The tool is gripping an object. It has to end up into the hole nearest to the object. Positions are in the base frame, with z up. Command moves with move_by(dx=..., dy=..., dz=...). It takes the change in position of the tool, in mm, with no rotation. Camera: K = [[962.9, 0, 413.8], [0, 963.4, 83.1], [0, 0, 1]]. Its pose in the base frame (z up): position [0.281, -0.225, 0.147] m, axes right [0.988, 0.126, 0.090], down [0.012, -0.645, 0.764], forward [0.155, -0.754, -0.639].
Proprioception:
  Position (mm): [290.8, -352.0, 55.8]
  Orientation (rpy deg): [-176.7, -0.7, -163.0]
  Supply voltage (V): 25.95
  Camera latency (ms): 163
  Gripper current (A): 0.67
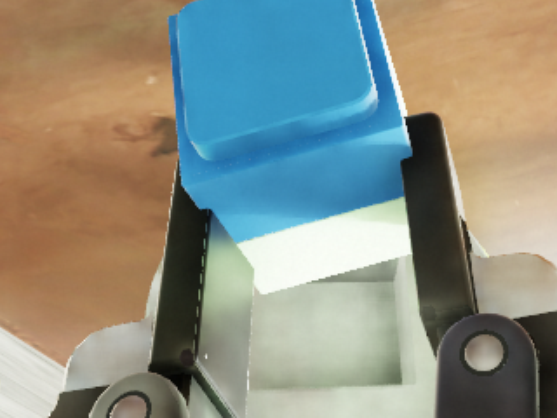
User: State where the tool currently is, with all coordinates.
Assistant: [290.8, -352.0, 55.8]
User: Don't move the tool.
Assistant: move_by(dx=0.0, dy=0.0, dz=0.0)
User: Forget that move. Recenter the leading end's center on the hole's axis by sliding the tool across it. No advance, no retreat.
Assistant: move_by(dx=0.9, dy=0.0, dz=5.8)
